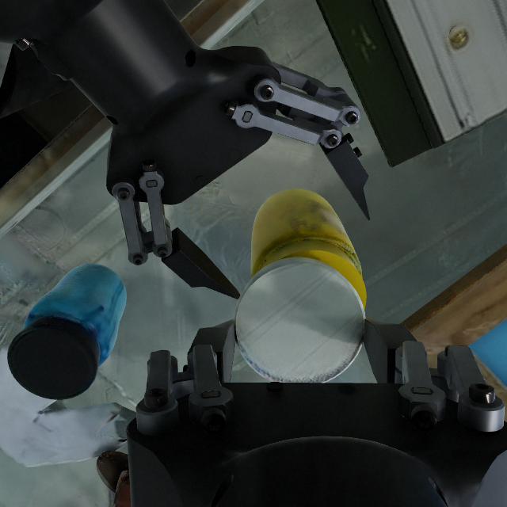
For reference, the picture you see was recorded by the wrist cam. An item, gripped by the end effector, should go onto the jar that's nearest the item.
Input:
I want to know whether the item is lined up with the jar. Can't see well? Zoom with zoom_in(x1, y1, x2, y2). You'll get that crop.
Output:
zoom_in(240, 220, 470, 450)
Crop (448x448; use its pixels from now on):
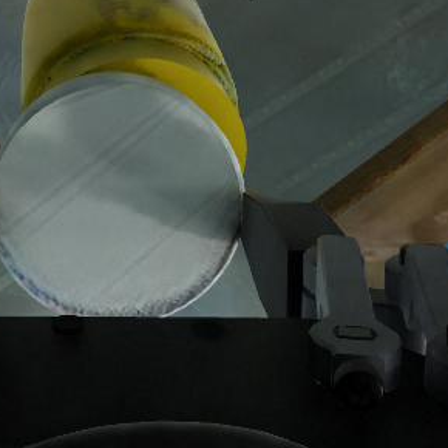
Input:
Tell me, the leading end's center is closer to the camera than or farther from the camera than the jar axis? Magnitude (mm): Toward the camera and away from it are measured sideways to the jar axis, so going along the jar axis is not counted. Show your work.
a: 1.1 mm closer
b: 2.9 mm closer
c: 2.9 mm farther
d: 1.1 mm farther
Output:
Leading end at (112, 186), jar at (137, 157)
Gap along the axis ≈ 7.1 mm
Pushed straight on, it lands at (110, 171)
Its miss has a component of 10.1 px farther from the camera
Scale that way ≈ 3.51 px/mm
Offset = 10.1 / 3.51 = 2.9 mm
So: c
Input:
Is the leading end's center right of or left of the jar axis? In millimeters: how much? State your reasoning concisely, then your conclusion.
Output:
Leading end at (112, 186), jar at (137, 157)
Gap along the axis ≈ 7.1 mm
Pushed straight on, it lands at (110, 171)
Its miss has a component of 29.5 px left
Scale that way ≈ 4.03 px/mm
Offset = 29.5 / 4.03 = 7.3 mm
So: 7.3 mm left
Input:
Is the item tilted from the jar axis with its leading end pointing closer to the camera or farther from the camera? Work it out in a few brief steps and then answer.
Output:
If it were straight, the item would be seen about 31° from end-on
It's seen about 18° from end-on
Its rear end leans 31 - 18 = 13° closer to the camera, so its leading end points farther from the camera
So: farther
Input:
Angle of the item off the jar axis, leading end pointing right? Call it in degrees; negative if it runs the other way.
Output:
0
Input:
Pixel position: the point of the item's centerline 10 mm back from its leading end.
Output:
(114, 199)
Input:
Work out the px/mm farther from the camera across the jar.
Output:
3.5
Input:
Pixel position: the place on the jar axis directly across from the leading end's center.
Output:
(140, 171)
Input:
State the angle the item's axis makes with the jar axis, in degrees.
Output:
13
